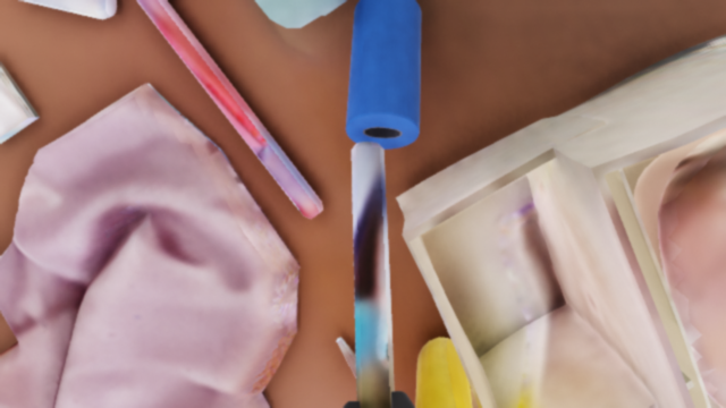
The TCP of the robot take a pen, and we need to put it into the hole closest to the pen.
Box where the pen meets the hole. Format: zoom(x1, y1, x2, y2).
zoom(270, 80, 450, 260)
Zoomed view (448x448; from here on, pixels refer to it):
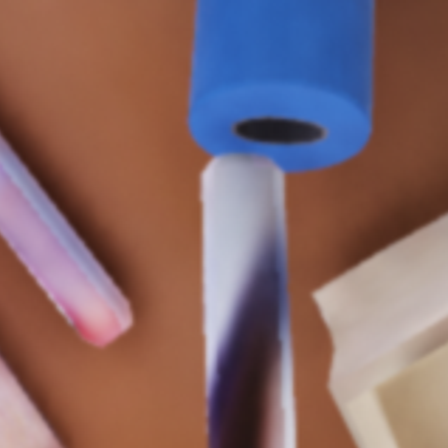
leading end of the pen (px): (241, 159)
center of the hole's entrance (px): (279, 131)
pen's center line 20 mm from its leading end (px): (247, 331)
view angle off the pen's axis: 63°
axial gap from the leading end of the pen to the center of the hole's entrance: 3.4 mm
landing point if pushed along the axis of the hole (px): (243, 131)
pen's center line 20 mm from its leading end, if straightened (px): (232, 331)
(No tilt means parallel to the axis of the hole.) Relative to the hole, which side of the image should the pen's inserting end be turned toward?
Right
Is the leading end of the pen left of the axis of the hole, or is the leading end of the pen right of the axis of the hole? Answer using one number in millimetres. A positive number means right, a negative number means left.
-4.0
